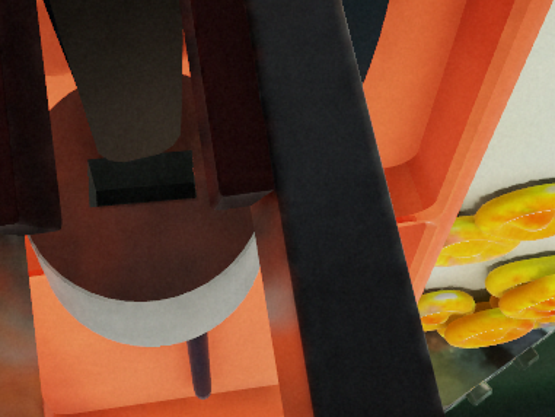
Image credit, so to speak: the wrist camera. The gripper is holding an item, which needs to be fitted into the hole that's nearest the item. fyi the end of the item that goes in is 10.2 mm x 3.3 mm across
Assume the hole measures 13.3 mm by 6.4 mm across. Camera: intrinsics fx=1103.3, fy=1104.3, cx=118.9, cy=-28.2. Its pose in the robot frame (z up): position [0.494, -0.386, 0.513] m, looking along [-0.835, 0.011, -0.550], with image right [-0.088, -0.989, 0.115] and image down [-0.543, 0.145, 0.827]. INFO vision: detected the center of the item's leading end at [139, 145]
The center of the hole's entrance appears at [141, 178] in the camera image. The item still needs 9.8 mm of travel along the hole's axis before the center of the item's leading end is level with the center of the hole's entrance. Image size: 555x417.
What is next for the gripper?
Turn the item 9° clockwise, as seen from its back end. Then slide it straight in.
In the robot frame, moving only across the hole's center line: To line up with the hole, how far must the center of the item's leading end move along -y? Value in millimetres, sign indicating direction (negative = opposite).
-0.5
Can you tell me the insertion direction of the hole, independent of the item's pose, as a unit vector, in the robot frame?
[-1.00, 0.00, 0.00]
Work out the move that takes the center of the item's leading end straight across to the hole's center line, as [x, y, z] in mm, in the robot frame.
[0.0, 0.5, 0.0]
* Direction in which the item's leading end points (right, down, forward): [0.09, 0.55, 0.83]
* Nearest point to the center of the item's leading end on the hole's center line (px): [135, 145]
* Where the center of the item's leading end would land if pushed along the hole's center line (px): [144, 178]
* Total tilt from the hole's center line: 1°
